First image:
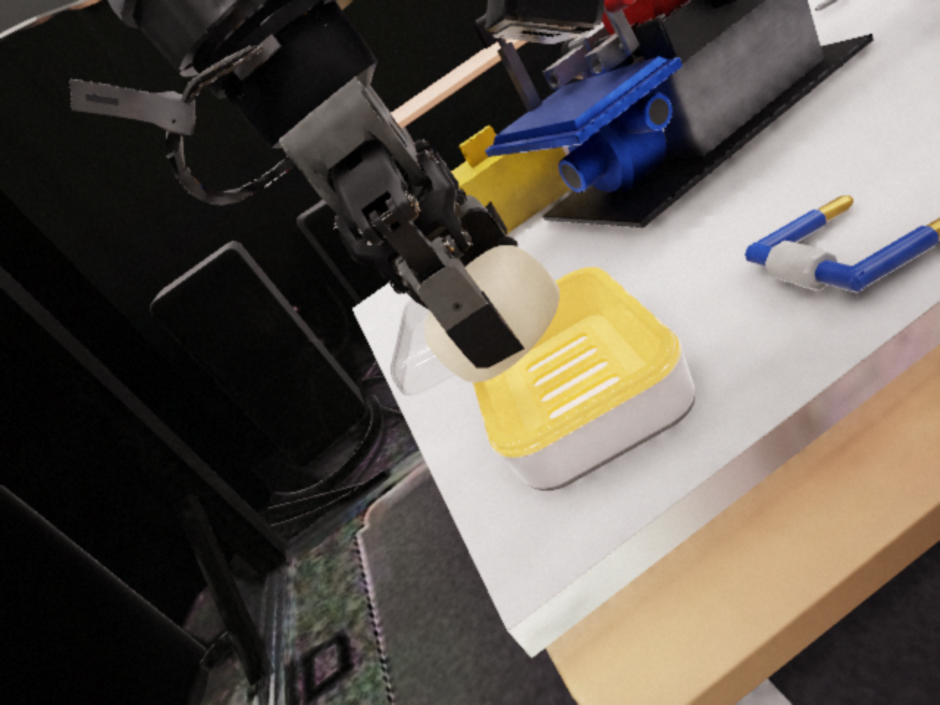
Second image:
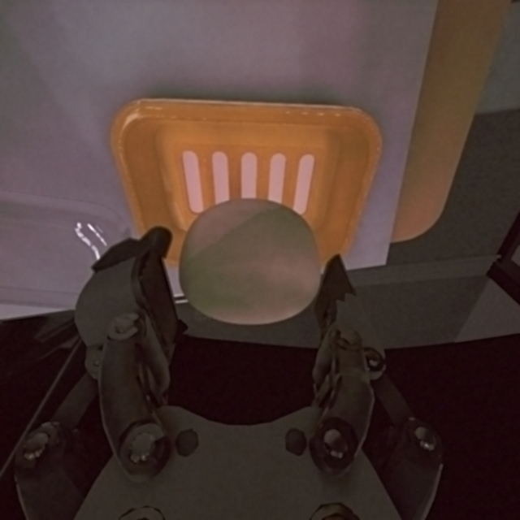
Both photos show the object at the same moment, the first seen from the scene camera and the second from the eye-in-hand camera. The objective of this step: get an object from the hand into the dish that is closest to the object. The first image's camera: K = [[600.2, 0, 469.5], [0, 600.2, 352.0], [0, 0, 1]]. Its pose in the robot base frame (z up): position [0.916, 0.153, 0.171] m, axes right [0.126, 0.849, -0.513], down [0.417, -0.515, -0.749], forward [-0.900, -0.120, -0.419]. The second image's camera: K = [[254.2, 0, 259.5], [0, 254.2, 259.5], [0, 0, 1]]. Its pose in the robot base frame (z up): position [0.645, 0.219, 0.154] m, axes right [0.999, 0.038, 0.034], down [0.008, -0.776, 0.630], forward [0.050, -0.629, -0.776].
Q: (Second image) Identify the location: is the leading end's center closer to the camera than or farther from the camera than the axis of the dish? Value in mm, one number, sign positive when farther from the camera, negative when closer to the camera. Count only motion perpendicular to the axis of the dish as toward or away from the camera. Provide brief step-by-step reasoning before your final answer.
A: The second image: leading end at [250, 244], dish at [248, 205]
The first image: leading end at [510, 333], dish at [551, 341]
Let g be the gap along the axis, d the offset away from the second image's camera, and s the offset to the right in the second image
s ≈ 0.9 mm
In the second image it looks 20.5 mm out along the axis: 0.45 g + 0.89 d - 0.01 s = 20.5
In the first image it looks 13.8 mm out along the axis: 0.88 g - 0.01 d - 0.47 s = 13.8
Solving: g = 16.3 mm, d = 14.8 mm
Answer: 14.8
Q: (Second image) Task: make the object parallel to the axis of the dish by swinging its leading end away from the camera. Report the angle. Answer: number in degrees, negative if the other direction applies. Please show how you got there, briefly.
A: If it were straight, the object would be seen about 36° from end-on
It's seen about 48° from end-on
Its back end leans 48 - 36 = 12° farther from the camera, so its leading end points closer to the camera
Answer: 12
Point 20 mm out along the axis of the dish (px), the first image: [532, 310]
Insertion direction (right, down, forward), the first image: [0.51, 0.75, 0.42]
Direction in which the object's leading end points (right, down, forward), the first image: [0.69, 0.62, 0.37]
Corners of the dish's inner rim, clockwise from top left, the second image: [112, 116], [380, 126], [338, 263], [154, 262]
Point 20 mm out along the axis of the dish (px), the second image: [248, 224]
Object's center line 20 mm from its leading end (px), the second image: [250, 275]
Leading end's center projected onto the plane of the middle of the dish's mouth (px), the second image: [250, 228]
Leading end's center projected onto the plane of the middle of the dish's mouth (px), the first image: [526, 357]
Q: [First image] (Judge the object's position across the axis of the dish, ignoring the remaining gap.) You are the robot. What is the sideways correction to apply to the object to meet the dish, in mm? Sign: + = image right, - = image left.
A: +14.8 mm
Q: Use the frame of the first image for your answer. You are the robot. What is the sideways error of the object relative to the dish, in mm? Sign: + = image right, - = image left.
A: -14.8 mm
